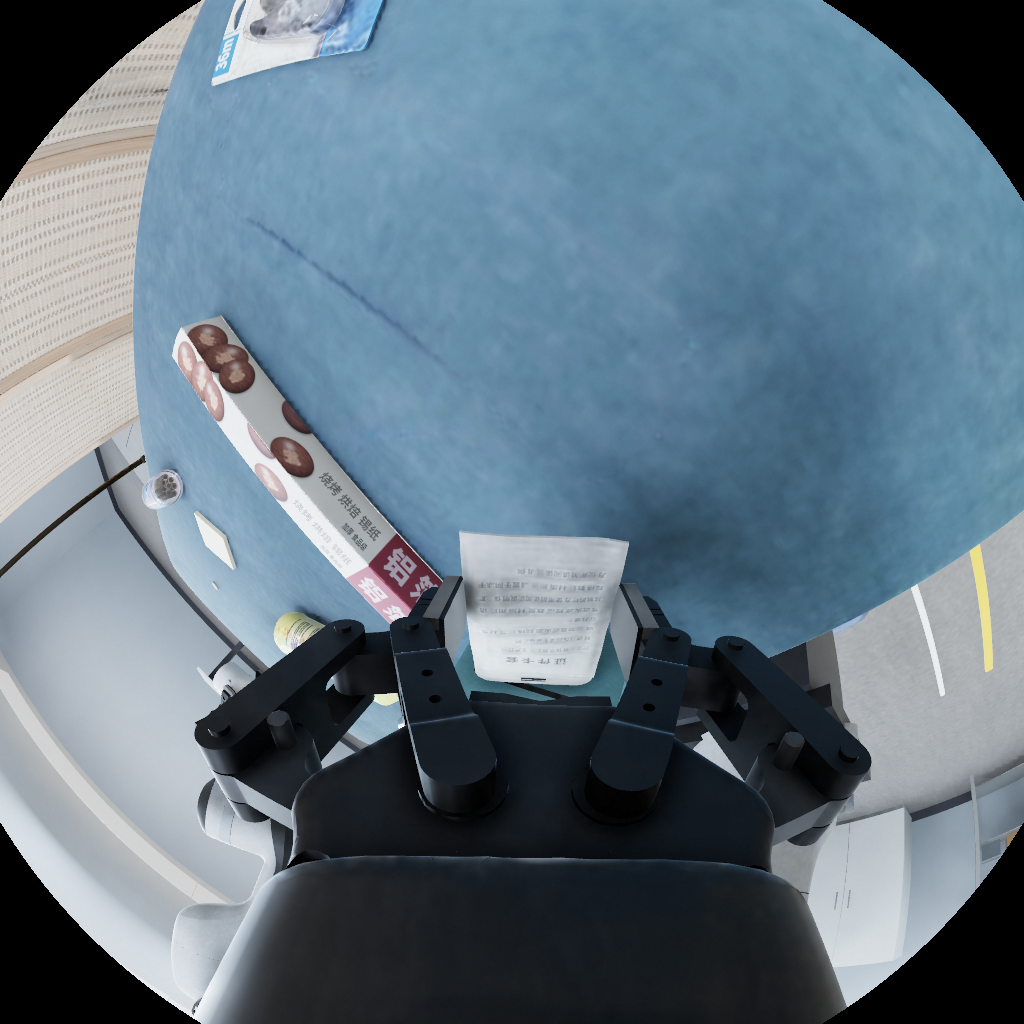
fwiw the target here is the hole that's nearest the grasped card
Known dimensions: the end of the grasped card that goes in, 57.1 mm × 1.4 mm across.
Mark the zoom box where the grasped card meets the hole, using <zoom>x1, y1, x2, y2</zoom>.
<zoom>420, 460, 690, 730</zoom>
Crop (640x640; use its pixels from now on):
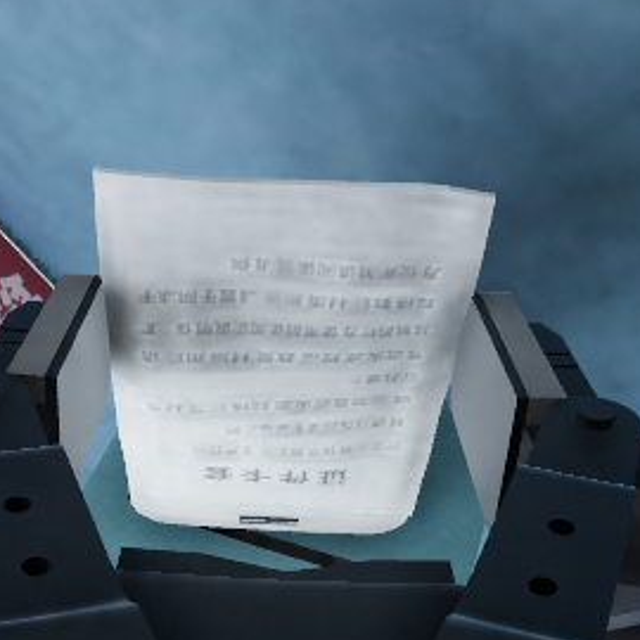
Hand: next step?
Turn the grasped card 17.7° clockwise, as seen from its tail end. Shift the grasped card 2 mm toward the camera. Then guide it straight in.
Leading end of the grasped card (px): (269, 528)
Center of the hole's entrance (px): (268, 543)
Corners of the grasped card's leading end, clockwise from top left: (156, 519), (383, 530), (383, 534), (155, 523)
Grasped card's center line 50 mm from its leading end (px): (279, 388)
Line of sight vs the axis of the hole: 28.8°
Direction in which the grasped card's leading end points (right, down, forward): [0.01, 0.79, 0.61]
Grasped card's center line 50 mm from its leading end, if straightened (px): (277, 385)
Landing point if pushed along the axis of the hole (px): (269, 535)
